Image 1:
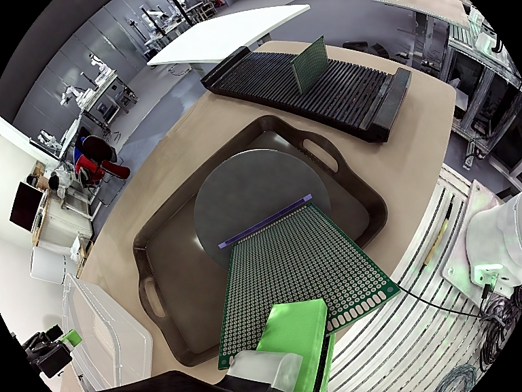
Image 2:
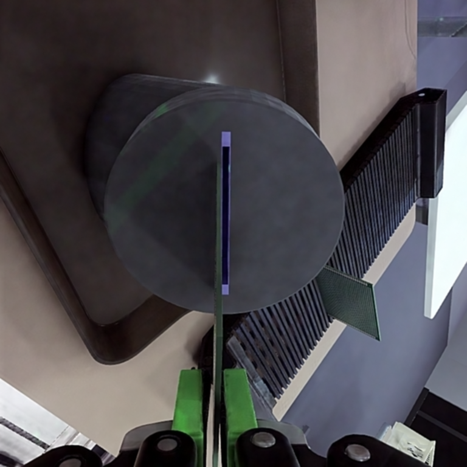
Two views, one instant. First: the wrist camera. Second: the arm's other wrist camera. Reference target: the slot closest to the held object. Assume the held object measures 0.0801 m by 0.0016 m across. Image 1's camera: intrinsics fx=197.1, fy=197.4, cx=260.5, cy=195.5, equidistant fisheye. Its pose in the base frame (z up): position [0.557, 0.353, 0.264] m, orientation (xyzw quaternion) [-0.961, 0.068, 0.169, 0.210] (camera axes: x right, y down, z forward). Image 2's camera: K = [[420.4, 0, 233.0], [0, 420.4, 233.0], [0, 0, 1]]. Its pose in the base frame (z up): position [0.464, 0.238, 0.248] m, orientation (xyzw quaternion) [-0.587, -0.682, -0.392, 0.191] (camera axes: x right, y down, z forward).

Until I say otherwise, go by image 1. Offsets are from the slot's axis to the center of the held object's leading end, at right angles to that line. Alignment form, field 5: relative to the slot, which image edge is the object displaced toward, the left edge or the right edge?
Right edge
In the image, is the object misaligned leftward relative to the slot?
No
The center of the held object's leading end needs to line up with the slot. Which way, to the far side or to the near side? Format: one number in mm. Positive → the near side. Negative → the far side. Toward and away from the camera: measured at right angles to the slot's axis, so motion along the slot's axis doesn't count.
3
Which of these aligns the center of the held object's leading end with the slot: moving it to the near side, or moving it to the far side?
Near side
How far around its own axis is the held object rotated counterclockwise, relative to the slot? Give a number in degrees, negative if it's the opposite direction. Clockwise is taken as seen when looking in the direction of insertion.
-1
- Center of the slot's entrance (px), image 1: [263, 222]
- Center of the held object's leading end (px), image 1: [271, 224]
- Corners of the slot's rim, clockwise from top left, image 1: [224, 242], [303, 198], [305, 201], [226, 245]
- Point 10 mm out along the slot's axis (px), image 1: [264, 227]
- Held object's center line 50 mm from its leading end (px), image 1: [280, 253]
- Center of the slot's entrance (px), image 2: [225, 221]
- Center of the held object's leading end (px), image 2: [217, 232]
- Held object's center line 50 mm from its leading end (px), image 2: [216, 289]
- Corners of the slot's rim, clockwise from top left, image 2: [222, 146], [229, 146], [228, 284], [221, 284]
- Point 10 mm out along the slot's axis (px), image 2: [225, 230]
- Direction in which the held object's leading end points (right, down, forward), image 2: [-0.03, -0.50, 0.87]
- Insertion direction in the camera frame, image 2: [-0.02, -0.49, 0.87]
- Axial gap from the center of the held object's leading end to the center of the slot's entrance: 2 mm
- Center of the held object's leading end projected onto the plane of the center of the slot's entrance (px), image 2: [217, 230]
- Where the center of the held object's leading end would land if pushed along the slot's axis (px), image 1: [271, 223]
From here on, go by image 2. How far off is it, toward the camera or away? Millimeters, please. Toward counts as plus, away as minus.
-5 mm
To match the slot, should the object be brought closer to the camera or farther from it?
Closer
